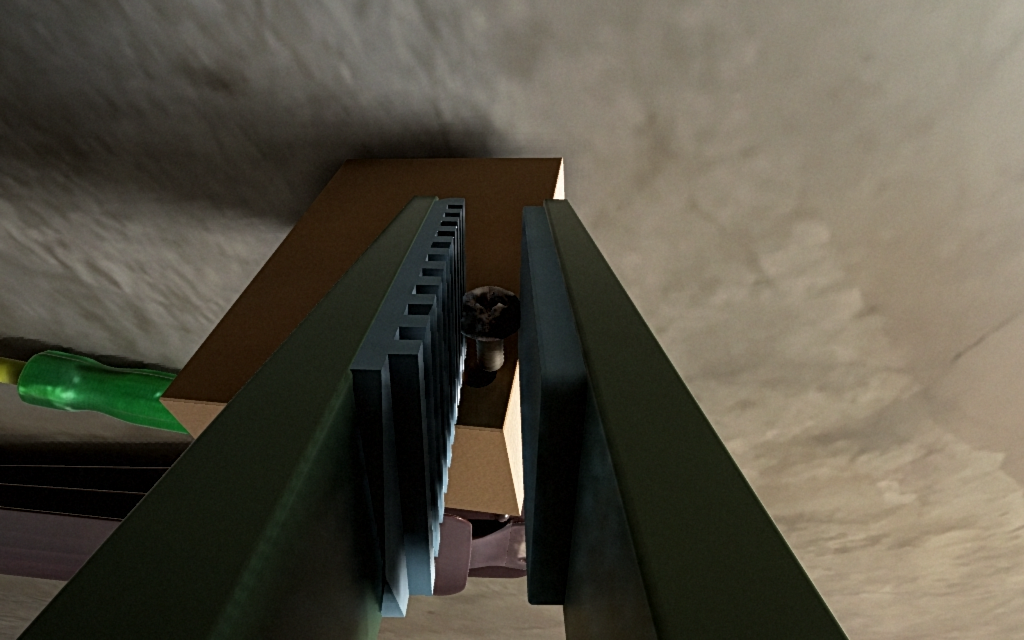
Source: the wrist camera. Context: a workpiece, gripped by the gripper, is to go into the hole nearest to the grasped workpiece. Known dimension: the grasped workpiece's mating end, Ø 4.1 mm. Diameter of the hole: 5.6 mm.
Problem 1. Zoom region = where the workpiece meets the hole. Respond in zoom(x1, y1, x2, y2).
zoom(410, 290, 550, 430)
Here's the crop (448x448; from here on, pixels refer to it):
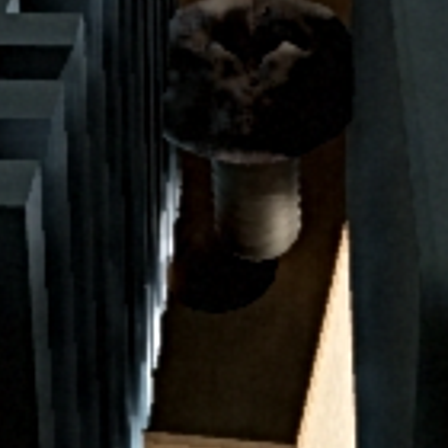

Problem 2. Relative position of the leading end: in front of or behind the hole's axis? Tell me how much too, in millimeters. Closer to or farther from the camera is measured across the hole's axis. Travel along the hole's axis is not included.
0 mm

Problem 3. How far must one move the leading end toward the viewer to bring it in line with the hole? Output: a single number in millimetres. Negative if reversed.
0

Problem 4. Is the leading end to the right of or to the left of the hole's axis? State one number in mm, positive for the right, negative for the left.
2

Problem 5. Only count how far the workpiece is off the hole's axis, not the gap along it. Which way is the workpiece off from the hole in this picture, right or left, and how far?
Right, 2 mm

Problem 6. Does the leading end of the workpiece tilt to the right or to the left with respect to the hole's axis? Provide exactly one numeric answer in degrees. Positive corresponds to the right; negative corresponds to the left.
-6

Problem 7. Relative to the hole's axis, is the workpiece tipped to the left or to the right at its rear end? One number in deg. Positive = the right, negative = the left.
6

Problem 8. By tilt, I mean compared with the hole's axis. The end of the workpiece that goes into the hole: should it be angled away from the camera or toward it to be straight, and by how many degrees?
Toward the camera, 2°
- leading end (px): (257, 231)
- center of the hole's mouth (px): (222, 267)
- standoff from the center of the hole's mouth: 2 mm
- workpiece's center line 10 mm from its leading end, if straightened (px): (229, 88)
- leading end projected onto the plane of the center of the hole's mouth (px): (262, 254)
